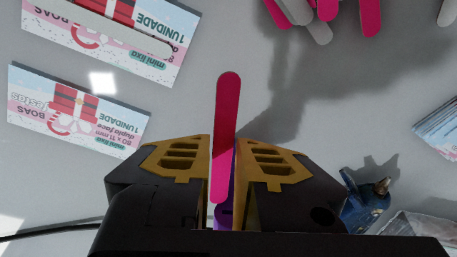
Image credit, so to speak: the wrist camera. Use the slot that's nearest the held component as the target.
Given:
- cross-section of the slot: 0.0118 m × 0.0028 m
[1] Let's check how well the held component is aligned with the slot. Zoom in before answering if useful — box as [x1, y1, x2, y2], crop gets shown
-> [160, 120, 260, 220]
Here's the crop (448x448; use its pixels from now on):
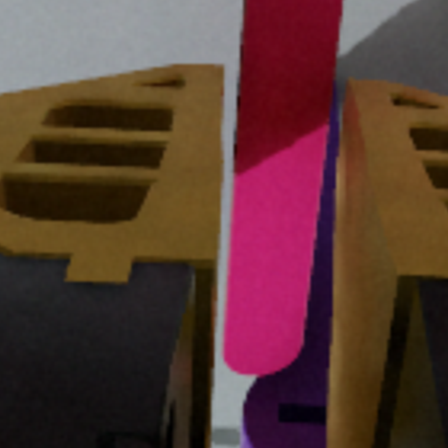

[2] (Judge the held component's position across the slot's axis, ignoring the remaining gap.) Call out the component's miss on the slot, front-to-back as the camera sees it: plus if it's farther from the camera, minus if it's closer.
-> +3.3 mm

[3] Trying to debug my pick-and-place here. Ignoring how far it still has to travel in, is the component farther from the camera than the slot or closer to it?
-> Farther
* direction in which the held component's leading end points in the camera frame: [-0.08, 0.80, 0.59]

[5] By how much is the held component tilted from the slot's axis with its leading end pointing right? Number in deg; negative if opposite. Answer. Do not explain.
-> -1
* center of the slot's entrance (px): (325,415)
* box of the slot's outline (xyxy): [278, 403, 372, 426]

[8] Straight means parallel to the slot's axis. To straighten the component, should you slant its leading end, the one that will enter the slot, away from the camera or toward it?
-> away

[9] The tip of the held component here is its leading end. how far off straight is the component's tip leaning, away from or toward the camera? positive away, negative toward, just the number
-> -2°

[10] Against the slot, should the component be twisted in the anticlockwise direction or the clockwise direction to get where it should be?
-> clockwise

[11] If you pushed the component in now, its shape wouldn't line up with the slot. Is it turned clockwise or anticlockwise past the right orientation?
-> It's turned anticlockwise past it.
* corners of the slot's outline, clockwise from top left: (279,403), (371,408), (372,426), (278,422)
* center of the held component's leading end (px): (259,372)
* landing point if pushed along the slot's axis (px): (258,385)
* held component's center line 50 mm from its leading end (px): (288,59)

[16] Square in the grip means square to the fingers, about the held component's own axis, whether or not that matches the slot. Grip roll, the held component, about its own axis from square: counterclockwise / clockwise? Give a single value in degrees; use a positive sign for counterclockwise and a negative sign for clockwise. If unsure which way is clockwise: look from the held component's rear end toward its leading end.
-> 12
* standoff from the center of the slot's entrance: 2.7 mm

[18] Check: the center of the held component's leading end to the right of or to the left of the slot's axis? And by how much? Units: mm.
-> left, 8.9 mm

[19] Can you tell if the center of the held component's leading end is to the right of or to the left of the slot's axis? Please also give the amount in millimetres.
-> left, 8.9 mm
